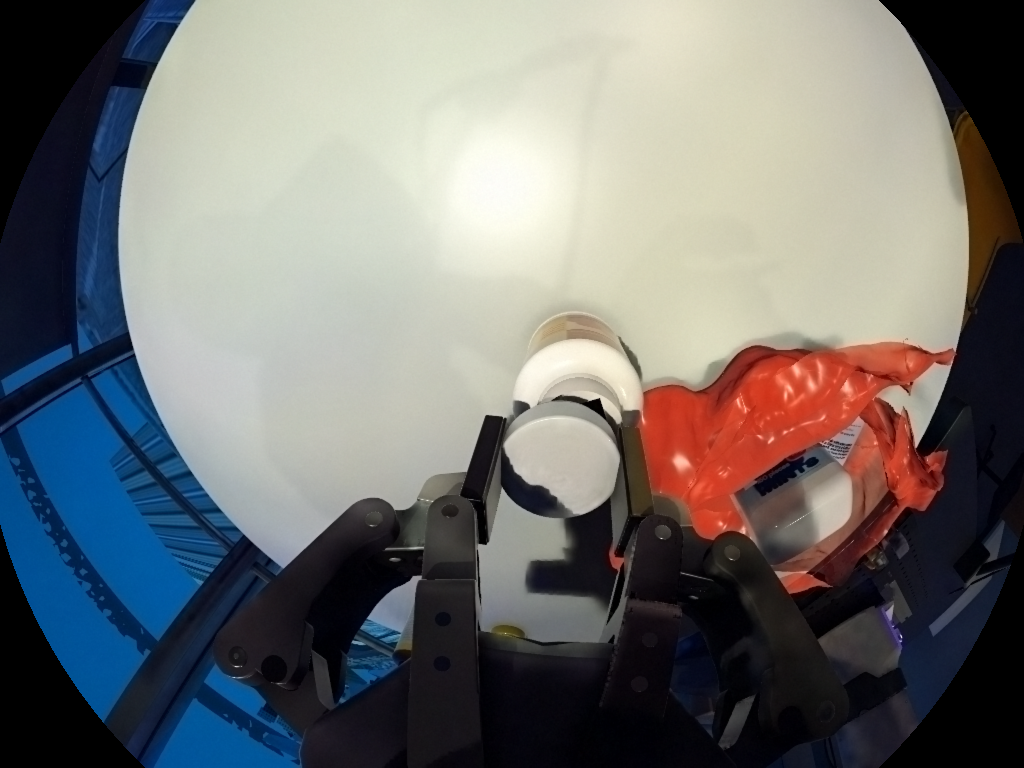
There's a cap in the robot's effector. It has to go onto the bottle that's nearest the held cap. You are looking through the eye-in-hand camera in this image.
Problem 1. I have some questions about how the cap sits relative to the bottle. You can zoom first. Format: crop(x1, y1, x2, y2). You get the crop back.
crop(460, 350, 670, 560)
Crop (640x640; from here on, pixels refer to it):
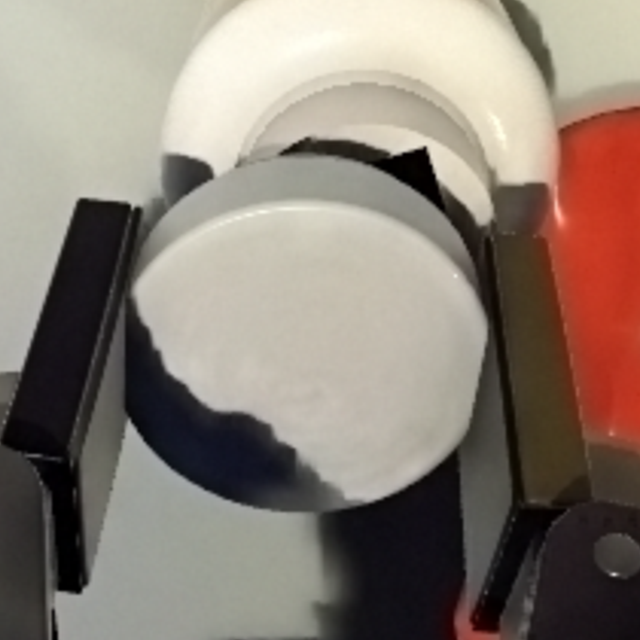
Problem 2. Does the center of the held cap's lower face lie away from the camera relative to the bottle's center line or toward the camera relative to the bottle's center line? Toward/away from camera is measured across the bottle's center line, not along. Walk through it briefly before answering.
Leading end at (304, 297), bottle at (365, 247)
Gap along the axis ≈ 6.1 mm
Pushed straight on, it lands at (305, 270)
Its miss has a component of 22.2 px away from the camera
Scale that way ≈ 7.27 px/mm
Offset = 22.2 / 7.27 = 3.1 mm
=> Away
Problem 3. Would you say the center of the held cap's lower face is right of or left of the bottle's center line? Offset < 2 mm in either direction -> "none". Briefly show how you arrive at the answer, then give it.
Leading end at (304, 297), bottle at (365, 247)
Gap along the axis ≈ 6.1 mm
Pushed straight on, it lands at (305, 270)
Its miss has a component of 59.9 px left
Scale that way ≈ 8.35 px/mm
Offset = 59.9 / 8.35 = 7.2 mm
=> Left
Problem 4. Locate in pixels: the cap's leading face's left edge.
(148, 297)
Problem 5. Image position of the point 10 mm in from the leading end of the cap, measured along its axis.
(302, 344)
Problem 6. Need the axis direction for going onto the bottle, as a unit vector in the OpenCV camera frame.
[0.14, -0.37, 0.92]
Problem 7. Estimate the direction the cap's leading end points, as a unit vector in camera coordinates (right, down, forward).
[0.13, -0.36, 0.92]
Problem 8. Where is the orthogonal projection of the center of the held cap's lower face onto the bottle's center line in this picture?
(366, 273)
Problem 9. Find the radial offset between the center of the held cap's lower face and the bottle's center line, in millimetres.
7.8
